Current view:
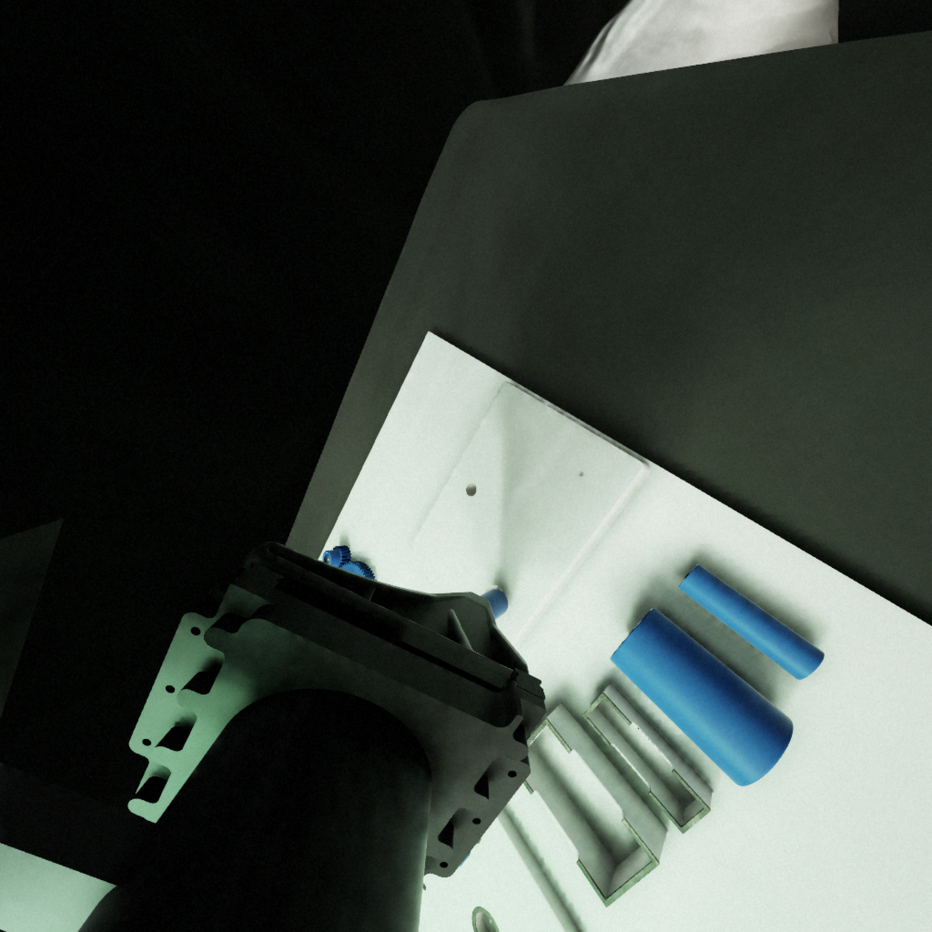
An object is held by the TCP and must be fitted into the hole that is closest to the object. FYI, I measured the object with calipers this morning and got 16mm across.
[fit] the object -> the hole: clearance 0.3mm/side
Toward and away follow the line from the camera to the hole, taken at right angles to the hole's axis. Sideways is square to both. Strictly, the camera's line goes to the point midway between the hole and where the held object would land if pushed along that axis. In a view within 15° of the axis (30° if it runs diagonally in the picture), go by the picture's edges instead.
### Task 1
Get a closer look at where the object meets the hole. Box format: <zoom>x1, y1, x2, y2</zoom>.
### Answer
<zoom>450, 560, 550, 660</zoom>
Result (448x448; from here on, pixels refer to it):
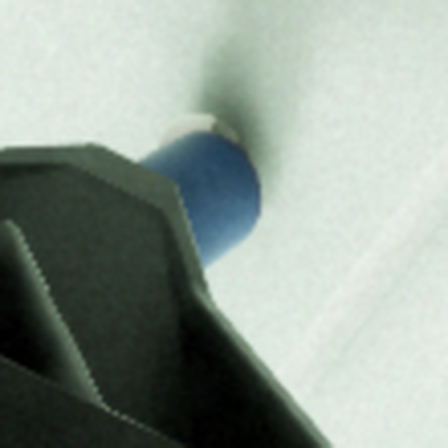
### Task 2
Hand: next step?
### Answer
Swing the object's back end 5.9° toward the top of the picture and 7.8° to the far side, pivoting on its leading end. Shift the object 2 mm toward the top of the picture and 4 mm to the far side. Then push it straight in.
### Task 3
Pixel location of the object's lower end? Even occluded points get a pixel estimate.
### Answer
(209, 189)
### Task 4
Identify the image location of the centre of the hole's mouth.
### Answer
(203, 176)
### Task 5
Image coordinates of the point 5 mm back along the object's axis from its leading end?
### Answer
(194, 199)
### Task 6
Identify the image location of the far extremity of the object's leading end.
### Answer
(161, 206)
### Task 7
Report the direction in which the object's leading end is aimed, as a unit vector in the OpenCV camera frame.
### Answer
[0.49, 0.08, 0.87]
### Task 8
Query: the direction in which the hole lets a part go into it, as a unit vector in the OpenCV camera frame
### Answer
[0.62, 0.11, 0.77]
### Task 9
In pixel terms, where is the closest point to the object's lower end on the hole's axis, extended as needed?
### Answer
(182, 183)
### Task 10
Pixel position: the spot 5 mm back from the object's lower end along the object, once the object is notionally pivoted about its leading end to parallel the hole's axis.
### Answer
(188, 196)
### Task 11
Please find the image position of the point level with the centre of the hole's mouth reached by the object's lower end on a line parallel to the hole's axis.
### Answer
(229, 182)
